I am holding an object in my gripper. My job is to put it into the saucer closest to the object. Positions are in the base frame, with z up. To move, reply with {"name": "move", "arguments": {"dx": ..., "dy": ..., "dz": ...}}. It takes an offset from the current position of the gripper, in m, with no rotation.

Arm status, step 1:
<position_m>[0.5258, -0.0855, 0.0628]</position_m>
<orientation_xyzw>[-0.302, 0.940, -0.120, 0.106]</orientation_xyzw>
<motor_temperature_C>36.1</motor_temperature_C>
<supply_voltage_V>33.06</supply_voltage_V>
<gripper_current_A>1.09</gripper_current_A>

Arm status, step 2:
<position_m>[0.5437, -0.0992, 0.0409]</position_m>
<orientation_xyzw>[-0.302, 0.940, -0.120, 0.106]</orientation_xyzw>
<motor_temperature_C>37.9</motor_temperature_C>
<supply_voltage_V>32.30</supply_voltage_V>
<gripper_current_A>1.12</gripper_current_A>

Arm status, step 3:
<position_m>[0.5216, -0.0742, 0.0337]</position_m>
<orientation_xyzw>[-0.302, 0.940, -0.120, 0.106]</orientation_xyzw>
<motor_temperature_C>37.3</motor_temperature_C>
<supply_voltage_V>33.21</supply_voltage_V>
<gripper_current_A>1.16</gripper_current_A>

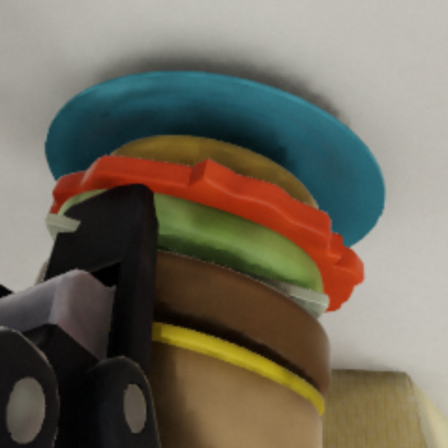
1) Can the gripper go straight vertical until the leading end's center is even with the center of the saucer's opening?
{"name": "move", "arguments": {"dx": 0.0000, "dy": 0.0000, "dz": -0.0033}}
